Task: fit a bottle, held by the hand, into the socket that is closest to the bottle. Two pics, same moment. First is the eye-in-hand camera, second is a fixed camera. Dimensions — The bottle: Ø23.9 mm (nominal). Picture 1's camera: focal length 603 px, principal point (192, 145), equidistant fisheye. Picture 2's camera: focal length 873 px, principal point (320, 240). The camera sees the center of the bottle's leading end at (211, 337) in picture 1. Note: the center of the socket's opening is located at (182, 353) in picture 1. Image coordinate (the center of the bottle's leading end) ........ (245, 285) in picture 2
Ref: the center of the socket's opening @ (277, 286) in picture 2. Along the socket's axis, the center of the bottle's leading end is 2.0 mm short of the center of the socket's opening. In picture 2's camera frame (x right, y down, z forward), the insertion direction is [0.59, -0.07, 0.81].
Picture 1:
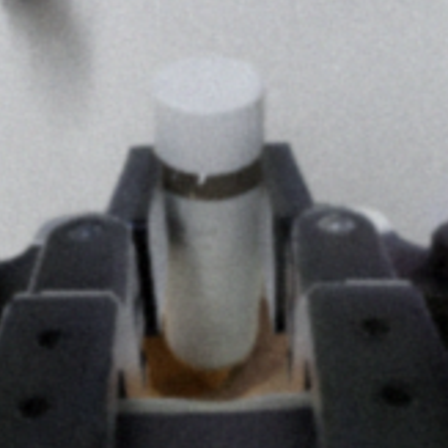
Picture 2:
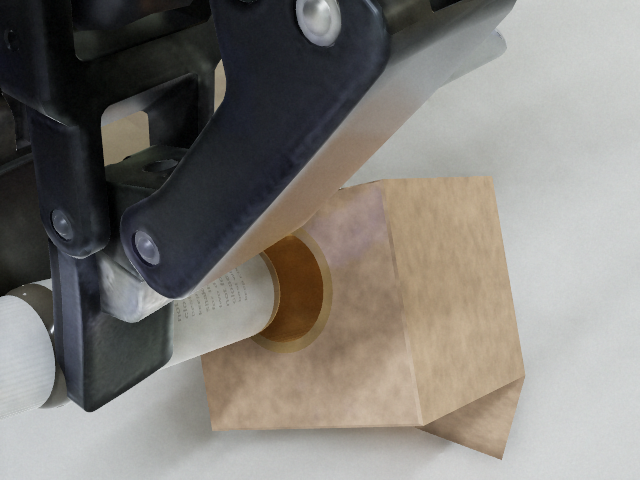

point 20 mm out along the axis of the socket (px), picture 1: (182, 311)
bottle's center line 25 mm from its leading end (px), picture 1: (210, 276)
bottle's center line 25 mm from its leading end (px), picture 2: (171, 307)
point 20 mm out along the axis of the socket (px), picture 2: (220, 297)
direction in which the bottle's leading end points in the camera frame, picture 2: [0.58, -0.15, 0.80]
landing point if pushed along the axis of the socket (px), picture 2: (250, 284)
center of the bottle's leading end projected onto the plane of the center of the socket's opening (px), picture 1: (211, 341)
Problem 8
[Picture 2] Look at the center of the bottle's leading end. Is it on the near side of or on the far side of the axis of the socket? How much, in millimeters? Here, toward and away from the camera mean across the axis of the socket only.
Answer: 8.3 mm to the far side
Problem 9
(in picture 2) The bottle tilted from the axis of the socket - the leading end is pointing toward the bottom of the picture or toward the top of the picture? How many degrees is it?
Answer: 4 deg up
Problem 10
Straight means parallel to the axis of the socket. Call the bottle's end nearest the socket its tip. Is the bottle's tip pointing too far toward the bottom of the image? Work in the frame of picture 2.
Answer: No
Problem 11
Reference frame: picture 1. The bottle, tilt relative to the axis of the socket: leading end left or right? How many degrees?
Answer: 2 deg right
